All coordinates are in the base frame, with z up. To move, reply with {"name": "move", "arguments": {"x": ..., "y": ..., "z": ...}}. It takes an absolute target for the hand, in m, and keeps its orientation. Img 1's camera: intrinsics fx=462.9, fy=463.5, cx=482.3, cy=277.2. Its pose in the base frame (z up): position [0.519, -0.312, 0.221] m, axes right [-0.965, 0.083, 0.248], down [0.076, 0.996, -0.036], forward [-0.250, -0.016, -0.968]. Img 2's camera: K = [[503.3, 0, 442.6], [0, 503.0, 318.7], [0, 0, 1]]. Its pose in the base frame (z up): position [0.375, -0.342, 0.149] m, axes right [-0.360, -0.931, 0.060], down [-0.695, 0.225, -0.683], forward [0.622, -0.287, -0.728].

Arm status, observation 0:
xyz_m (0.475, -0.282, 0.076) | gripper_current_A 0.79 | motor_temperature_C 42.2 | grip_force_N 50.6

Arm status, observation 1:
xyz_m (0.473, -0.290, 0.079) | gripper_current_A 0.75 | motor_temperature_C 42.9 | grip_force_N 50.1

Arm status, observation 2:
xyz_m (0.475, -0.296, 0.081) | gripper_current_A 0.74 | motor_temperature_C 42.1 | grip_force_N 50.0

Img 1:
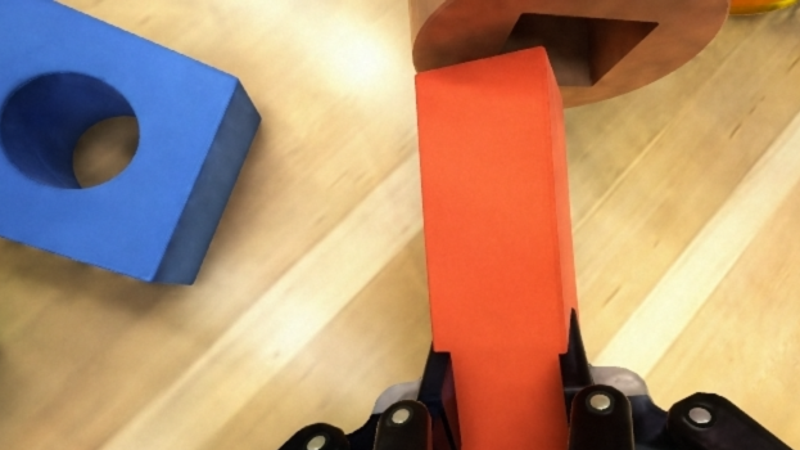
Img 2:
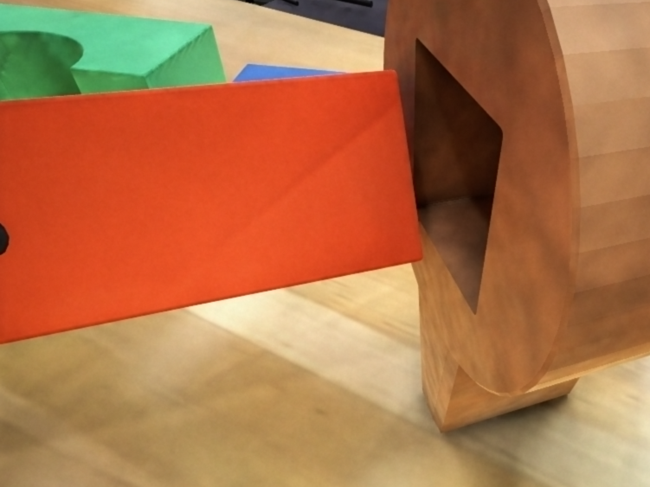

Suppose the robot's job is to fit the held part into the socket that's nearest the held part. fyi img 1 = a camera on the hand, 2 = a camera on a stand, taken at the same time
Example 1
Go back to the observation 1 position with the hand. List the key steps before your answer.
Now at (0.475, -0.296, 0.081)
Move by (-0.002, 0.006, -0.002)
x: 0.475 - 0.002 = 0.473
y: -0.296 + 0.006 = -0.290
z: 0.081 - 0.002 = 0.079
Answer: {"name": "move", "arguments": {"x": 0.473, "y": -0.290, "z": 0.079}}
